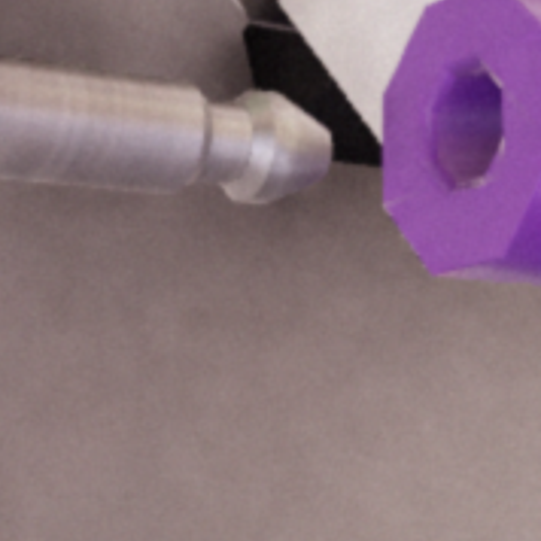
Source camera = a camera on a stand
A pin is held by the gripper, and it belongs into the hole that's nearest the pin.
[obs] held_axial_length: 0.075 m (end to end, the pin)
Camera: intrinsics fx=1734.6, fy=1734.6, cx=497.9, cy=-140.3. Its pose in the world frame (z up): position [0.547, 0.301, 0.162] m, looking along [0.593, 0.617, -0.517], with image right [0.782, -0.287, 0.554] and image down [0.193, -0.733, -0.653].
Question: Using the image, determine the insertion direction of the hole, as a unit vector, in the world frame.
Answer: [1.00, 0.00, 0.02]
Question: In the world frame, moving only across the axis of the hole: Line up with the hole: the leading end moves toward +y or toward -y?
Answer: +y
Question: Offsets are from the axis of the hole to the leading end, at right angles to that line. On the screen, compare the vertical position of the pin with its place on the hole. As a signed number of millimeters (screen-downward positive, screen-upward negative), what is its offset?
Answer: +3 mm
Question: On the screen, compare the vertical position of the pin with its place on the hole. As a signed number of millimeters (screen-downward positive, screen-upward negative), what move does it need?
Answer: -3 mm
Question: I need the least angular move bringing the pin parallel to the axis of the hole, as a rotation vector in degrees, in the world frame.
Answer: [0, -1, 1]
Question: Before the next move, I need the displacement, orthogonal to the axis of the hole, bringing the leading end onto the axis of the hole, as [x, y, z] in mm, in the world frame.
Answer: [-0.1, 2.0, 3.1]
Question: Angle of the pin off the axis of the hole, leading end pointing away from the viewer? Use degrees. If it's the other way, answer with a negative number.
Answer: 0
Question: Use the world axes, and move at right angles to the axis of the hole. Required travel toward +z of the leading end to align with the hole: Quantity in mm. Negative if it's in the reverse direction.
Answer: +3
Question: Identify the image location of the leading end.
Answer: (319, 154)
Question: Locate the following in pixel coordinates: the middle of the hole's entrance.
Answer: (462, 122)
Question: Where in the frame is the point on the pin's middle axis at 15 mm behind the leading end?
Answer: (134, 131)
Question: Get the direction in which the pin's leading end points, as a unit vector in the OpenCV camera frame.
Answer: [0.79, 0.20, 0.58]
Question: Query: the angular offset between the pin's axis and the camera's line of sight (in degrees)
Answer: 59
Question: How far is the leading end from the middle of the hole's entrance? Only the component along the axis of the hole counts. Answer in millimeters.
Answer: 12 mm
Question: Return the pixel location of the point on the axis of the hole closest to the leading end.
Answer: (334, 108)
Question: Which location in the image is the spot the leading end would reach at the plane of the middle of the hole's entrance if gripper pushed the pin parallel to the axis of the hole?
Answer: (448, 166)
